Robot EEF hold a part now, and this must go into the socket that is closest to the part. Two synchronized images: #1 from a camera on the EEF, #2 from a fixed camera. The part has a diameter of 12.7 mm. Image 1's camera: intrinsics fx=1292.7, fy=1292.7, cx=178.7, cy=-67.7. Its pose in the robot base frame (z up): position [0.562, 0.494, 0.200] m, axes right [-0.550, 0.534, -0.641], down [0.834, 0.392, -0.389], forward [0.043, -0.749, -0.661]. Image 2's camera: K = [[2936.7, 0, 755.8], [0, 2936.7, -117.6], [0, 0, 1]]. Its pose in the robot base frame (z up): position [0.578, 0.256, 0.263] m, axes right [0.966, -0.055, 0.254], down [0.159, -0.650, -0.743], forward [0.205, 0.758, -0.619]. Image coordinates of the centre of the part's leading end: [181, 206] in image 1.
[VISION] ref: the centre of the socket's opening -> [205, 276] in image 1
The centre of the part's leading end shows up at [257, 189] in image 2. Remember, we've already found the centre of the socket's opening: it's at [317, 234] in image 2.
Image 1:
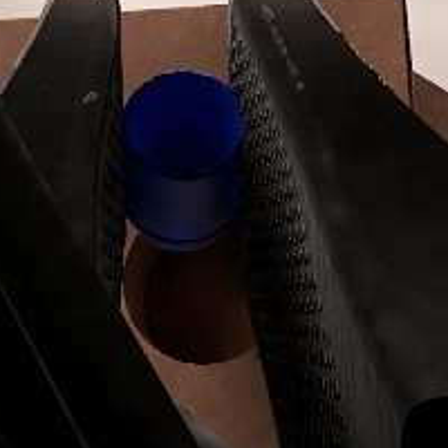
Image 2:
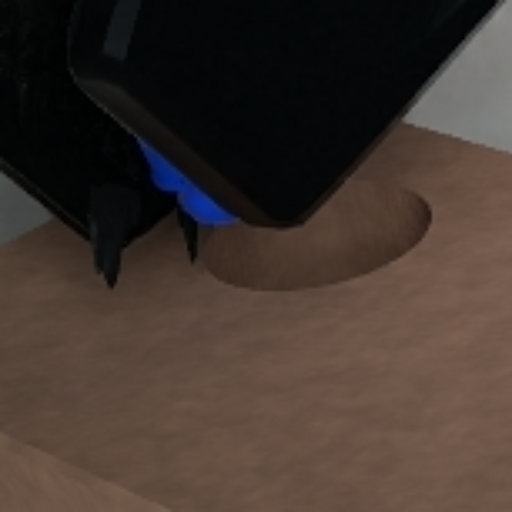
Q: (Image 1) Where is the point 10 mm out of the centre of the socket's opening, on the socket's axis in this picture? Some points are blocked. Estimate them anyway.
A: [187, 249]

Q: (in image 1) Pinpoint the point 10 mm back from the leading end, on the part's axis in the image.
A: [183, 157]

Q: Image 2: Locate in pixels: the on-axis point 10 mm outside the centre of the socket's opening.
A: [294, 116]

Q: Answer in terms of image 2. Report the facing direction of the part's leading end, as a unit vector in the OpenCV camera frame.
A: [0.38, 0.87, 0.32]

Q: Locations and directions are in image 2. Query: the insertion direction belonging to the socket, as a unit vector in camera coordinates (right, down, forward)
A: [0.12, 0.93, 0.35]

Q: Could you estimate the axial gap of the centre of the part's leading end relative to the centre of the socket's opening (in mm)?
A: 6.6 mm

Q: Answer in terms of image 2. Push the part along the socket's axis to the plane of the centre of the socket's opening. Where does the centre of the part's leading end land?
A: [273, 269]

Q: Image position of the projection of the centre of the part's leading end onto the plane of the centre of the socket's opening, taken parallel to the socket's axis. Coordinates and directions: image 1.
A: [193, 225]

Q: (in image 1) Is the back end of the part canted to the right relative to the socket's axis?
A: yes

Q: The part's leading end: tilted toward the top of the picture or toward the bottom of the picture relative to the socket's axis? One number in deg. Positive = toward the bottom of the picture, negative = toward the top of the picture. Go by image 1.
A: +9

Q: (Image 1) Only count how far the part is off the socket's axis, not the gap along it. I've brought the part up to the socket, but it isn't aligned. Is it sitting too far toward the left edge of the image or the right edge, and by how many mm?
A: The left edge, 1.2 mm

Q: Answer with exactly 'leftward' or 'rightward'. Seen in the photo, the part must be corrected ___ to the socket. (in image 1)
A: rightward

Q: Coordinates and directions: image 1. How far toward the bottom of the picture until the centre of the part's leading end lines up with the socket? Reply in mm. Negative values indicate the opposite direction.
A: +5.5

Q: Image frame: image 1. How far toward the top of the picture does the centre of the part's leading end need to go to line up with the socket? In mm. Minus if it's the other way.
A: -5.5
